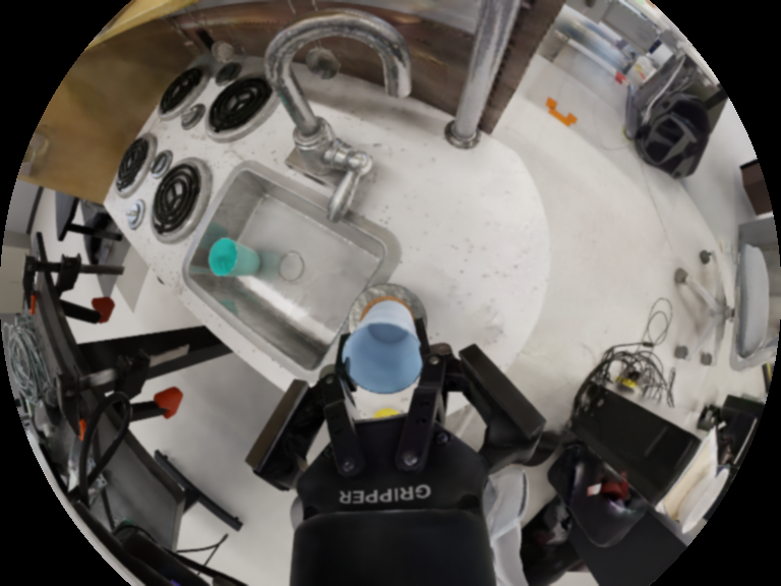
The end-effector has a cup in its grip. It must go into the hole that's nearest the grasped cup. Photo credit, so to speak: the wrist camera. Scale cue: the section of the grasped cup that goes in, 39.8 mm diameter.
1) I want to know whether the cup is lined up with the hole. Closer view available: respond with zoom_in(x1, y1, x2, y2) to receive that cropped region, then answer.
zoom_in(320, 280, 440, 400)
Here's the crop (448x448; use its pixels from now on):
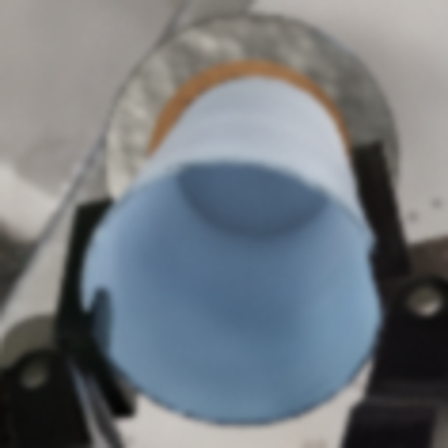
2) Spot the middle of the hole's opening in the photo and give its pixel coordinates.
[249, 162]
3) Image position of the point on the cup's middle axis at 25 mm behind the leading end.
[249, 202]
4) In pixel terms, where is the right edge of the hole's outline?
[335, 162]
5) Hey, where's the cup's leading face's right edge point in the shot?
[344, 159]
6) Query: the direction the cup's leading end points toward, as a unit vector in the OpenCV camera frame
[0.05, -0.23, 0.97]
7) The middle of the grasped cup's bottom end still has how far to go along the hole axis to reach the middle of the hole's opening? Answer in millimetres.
Can't tell exactly from nearly end-on: about 15 to 39 mm. A look from the side would settle it.
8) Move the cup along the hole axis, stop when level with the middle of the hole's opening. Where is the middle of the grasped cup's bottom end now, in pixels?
[261, 152]
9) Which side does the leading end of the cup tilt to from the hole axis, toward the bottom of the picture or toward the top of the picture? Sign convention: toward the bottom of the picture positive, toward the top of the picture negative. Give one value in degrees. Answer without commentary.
-14
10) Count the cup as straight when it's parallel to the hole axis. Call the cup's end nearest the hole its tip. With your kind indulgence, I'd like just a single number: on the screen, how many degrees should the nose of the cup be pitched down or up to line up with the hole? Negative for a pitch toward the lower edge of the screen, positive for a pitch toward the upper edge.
-14°
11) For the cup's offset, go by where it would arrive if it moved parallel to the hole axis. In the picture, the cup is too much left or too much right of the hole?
Too much right
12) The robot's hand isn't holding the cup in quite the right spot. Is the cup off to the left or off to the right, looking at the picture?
It's off to the right.
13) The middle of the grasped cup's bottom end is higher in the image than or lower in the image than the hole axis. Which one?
higher
